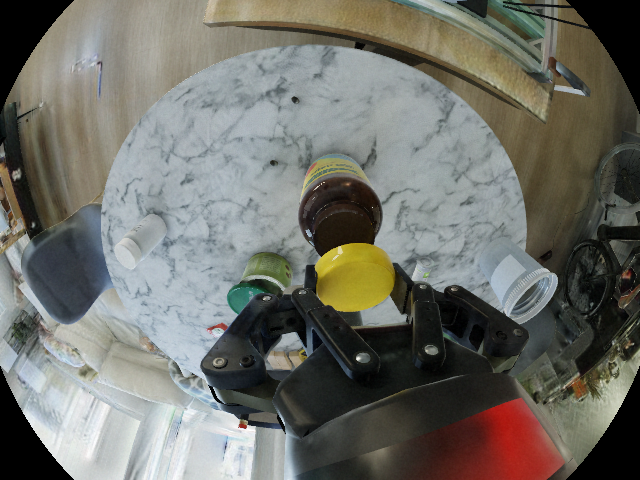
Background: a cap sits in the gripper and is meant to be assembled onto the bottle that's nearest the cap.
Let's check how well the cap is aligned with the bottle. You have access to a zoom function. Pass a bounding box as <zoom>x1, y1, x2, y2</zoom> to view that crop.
<zoom>270, 200, 450, 380</zoom>
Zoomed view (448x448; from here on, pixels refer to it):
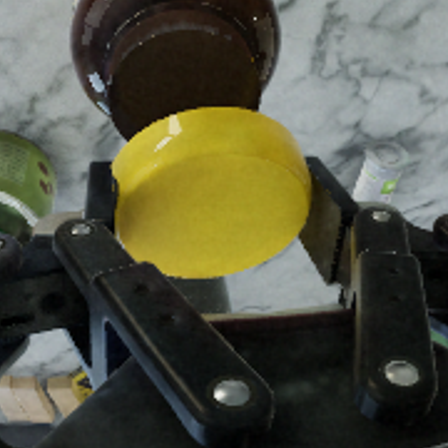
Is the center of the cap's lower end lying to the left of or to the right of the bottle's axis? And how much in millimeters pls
right, 2 mm
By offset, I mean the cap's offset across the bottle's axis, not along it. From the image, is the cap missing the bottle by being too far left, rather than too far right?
No
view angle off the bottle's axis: 32°
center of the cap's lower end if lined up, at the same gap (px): (194, 158)
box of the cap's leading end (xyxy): [106, 105, 303, 244]
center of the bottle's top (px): (185, 100)
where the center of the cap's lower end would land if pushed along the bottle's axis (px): (196, 123)
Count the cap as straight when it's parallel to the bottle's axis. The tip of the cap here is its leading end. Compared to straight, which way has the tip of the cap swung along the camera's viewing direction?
Toward the camera
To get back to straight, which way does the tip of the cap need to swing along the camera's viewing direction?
Away from the camera
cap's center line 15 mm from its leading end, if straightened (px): (212, 219)
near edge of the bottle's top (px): (172, 30)
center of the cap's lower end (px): (206, 183)
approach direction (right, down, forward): [0.00, -0.52, 0.85]
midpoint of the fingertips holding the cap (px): (202, 183)
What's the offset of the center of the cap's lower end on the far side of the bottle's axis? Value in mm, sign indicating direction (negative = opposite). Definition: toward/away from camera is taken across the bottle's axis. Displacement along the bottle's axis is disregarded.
9
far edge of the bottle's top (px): (195, 161)
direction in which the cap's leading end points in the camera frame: [-0.03, -0.62, 0.78]
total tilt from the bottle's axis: 7°
